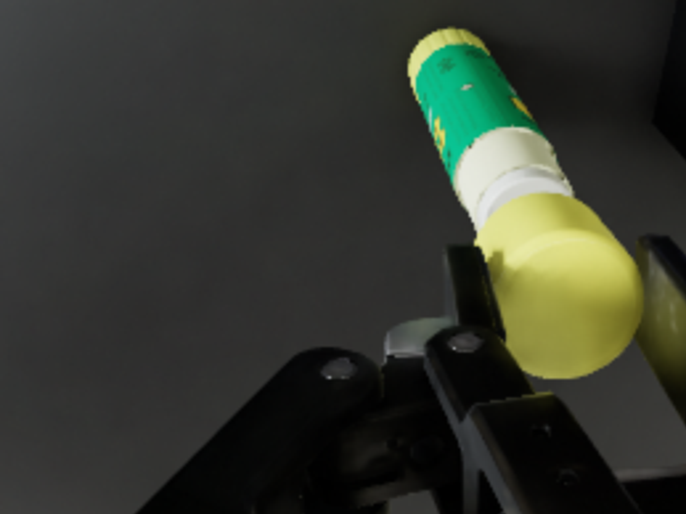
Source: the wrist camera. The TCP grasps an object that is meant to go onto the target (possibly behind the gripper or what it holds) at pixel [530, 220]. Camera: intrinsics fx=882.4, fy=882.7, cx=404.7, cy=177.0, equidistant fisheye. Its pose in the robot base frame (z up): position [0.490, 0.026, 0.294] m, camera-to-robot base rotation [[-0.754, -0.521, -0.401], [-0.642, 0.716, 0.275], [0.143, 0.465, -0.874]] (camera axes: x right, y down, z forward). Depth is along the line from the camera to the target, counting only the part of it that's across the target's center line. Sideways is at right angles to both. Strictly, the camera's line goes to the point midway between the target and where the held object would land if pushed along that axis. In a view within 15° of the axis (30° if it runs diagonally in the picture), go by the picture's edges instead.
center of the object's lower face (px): (541,260)
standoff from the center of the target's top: 31.1 mm
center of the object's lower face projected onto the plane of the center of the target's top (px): (507,191)
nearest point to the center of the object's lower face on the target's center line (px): (565,290)

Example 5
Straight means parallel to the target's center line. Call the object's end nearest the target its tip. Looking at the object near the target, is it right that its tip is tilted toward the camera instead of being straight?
No

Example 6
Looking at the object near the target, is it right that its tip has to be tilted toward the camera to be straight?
Yes

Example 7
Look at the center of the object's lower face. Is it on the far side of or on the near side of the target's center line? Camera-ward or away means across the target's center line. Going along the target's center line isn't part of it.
near side

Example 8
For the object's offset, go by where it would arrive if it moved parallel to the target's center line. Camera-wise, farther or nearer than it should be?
Nearer

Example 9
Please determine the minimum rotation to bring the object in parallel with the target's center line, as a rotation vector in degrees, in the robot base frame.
[-7, -15, 0]

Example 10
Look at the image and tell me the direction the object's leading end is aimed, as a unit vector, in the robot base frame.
[-0.25, 0.12, -0.96]

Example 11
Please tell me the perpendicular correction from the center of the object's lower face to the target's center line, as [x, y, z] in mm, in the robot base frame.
[-10.7, 2.5, 0.0]

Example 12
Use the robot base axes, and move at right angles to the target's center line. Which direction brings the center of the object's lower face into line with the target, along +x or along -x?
-x
